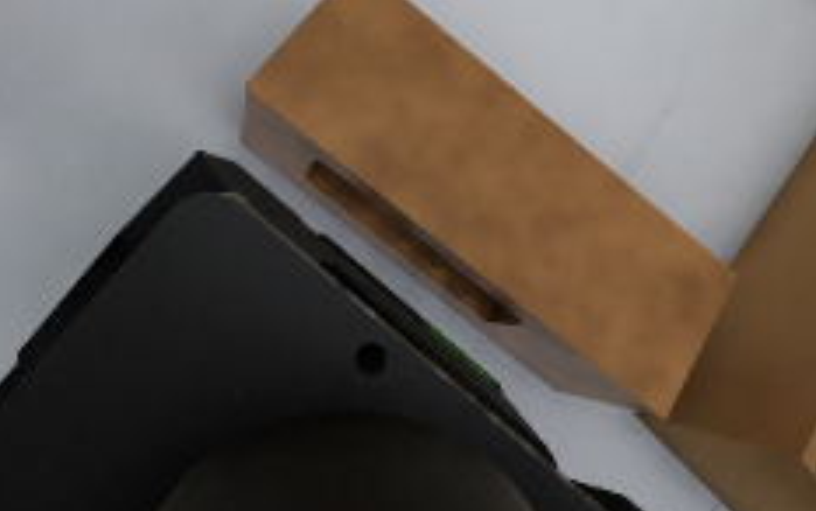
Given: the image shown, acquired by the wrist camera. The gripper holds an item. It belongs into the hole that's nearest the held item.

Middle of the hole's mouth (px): [409, 247]
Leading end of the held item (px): [405, 309]
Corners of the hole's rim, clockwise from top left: [316, 156], [529, 325], [487, 322], [302, 177]
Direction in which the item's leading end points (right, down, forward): [0.62, -0.73, 0.29]
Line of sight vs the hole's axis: 75°
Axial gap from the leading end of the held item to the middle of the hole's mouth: 15.4 mm
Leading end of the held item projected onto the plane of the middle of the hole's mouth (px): [434, 267]
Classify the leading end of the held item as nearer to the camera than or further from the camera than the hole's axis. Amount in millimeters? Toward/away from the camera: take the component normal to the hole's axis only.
Unclear from this view: probably between 1.0 mm nearer and 17.0 mm further. A closer look or another angle would help.
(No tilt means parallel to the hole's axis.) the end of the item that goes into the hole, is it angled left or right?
right
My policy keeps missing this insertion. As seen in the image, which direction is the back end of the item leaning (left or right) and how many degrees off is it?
Left, 3 degrees
